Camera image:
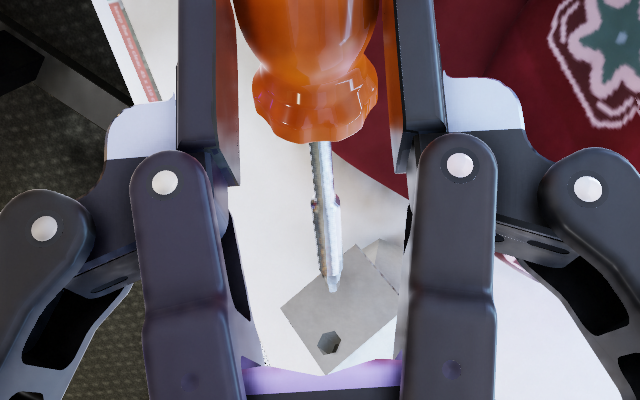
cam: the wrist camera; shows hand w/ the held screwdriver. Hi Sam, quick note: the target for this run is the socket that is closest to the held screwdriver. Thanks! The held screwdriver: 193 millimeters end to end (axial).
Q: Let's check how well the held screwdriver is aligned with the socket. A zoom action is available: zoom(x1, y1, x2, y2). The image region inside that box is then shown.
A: zoom(250, 230, 420, 400)
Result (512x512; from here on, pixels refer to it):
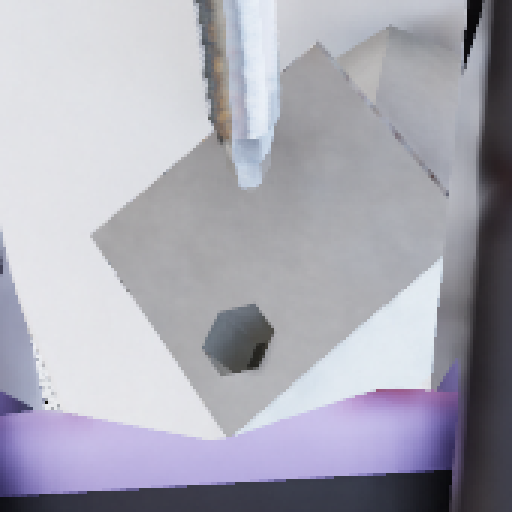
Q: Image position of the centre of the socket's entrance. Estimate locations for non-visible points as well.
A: x=238, y=340
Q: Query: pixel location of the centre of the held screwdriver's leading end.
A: x=250, y=186
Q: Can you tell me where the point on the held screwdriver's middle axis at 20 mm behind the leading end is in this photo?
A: x=243, y=112
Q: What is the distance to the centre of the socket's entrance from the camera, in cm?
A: 26.1 cm
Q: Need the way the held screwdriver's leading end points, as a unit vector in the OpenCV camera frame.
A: [0.06, 0.55, 0.83]
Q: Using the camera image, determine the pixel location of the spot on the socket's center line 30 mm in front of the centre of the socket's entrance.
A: x=139, y=261
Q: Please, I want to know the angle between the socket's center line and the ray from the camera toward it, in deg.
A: 30 degrees
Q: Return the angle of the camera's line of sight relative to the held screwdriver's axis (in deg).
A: 26 degrees
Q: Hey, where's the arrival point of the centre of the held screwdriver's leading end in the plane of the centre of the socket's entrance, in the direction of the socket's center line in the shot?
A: x=299, y=234
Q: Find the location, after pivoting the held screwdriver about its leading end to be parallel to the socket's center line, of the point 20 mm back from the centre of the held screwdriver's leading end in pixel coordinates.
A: x=185, y=123
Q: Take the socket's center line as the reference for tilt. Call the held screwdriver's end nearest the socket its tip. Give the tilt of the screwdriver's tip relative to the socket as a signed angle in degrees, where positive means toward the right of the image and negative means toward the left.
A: -20°
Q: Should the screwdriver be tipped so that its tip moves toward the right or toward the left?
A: Its tip should move toward the right.
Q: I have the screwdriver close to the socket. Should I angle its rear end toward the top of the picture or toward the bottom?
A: Bottom
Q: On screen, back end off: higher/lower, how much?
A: Higher, 2°
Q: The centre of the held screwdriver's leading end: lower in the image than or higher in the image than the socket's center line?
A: Higher
